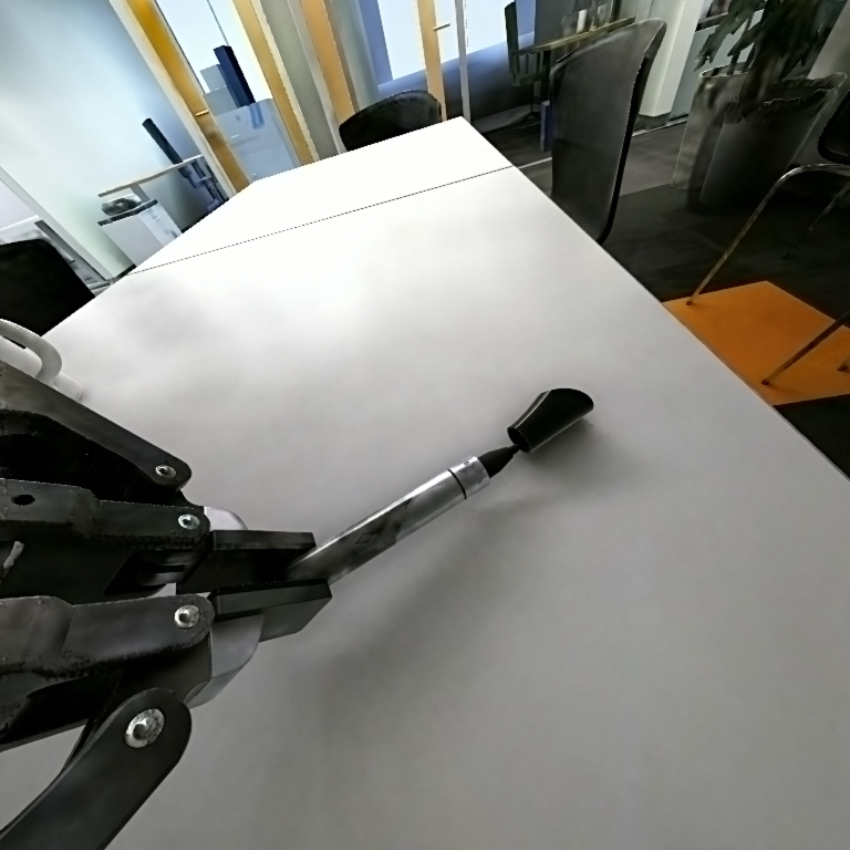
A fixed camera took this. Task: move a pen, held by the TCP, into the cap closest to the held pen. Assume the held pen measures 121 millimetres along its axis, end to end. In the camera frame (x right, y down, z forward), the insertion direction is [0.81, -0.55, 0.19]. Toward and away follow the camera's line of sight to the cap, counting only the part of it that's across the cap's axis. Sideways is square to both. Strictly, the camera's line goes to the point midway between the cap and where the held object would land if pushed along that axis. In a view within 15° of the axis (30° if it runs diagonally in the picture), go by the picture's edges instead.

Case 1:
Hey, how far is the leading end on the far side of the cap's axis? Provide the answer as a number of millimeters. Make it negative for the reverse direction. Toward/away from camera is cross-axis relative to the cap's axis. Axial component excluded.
-3.3
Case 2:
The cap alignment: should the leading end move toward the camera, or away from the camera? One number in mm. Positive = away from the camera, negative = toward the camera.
3.3
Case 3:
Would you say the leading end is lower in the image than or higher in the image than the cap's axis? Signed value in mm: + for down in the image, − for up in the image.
2.4
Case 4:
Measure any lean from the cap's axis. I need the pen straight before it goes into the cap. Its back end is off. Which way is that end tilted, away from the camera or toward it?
Toward the camera.
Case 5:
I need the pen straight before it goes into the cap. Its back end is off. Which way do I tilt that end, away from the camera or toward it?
Away from the camera.
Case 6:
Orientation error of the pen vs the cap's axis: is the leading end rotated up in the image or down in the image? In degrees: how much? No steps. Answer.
Down, 5 degrees
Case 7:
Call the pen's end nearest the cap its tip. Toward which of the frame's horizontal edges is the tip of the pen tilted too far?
Toward the bottom edge
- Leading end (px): (520, 445)
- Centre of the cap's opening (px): (518, 440)
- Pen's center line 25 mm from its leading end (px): (476, 471)
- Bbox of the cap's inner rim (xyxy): [508, 428, 529, 451]
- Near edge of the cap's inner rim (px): (523, 436)
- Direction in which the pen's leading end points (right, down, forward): [0.86, -0.45, 0.25]
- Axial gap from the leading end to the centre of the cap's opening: 2.7 mm
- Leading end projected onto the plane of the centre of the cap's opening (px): (524, 442)
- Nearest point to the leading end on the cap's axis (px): (514, 443)
